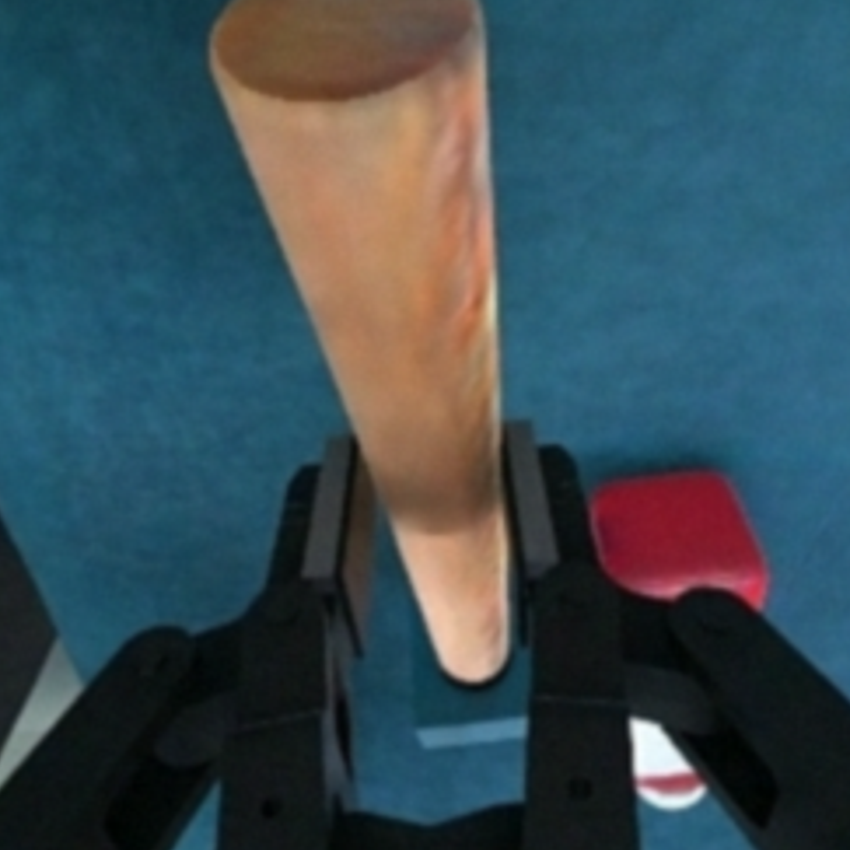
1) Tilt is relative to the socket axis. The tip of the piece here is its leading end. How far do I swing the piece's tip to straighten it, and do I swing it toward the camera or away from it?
8°, toward the camera

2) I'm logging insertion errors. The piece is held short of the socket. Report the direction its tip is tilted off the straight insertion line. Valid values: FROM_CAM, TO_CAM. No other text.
FROM_CAM

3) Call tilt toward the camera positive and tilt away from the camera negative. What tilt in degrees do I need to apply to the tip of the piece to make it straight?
+8°

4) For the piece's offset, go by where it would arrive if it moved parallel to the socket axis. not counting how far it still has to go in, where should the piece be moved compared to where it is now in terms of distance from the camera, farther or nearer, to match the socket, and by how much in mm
farther, 3.1 mm

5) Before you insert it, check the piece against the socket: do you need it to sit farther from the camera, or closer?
Farther

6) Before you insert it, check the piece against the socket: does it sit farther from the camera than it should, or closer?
Closer
